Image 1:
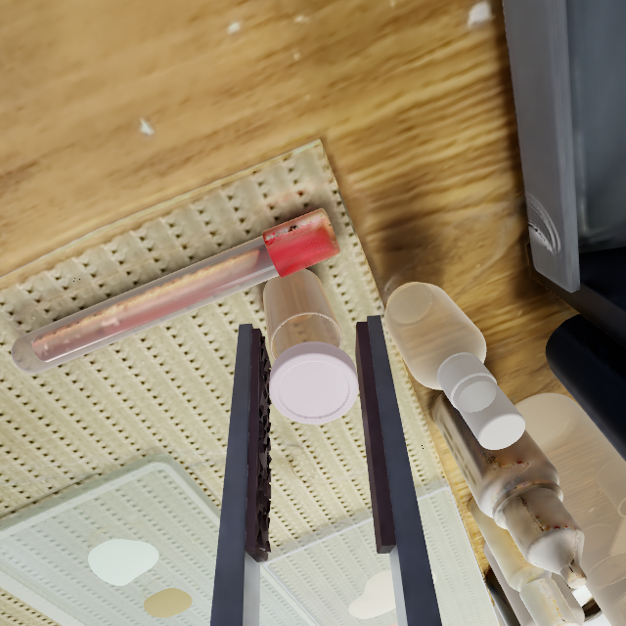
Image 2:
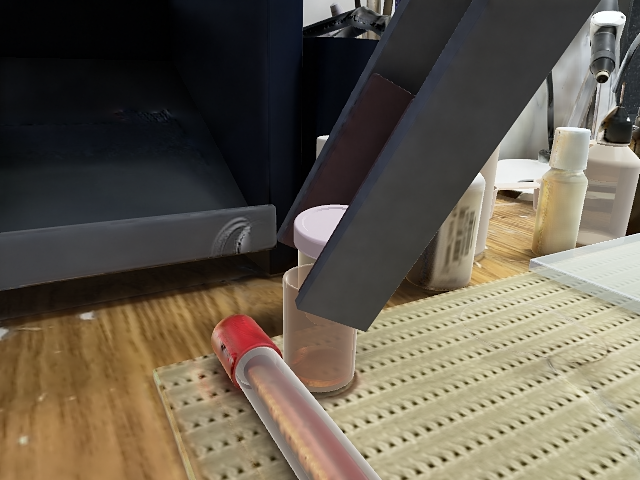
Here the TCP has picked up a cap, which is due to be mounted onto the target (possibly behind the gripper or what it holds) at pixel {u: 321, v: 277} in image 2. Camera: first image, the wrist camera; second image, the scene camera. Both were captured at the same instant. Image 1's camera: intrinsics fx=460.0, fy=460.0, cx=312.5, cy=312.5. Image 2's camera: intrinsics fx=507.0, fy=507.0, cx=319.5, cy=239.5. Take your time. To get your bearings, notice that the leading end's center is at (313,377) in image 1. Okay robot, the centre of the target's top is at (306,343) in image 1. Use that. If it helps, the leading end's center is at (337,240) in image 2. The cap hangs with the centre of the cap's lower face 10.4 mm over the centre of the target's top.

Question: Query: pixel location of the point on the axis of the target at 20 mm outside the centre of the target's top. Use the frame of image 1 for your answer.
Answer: (319,388)
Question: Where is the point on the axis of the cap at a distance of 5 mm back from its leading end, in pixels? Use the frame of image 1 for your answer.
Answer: (313,389)
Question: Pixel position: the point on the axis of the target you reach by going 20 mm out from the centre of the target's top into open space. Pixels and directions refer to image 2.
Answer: (323,207)
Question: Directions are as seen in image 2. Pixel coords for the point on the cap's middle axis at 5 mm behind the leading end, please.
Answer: (337,224)
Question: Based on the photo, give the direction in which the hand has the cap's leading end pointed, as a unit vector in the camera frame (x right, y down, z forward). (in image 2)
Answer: [-0.01, 0.88, 0.48]
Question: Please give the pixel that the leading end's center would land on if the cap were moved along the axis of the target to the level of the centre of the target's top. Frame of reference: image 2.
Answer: (336,276)
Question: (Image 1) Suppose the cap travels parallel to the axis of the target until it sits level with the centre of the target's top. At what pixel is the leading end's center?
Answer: (307,355)
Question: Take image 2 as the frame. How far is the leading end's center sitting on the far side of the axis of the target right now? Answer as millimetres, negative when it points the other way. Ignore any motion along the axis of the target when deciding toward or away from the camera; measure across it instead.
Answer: 0.9
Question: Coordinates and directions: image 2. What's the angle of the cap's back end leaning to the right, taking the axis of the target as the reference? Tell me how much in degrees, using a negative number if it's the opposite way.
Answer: 0
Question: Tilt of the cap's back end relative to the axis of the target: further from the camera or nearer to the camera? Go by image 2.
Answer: nearer
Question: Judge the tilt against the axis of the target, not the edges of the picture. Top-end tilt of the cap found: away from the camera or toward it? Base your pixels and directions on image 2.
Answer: The top end is tilted 10° toward the camera.
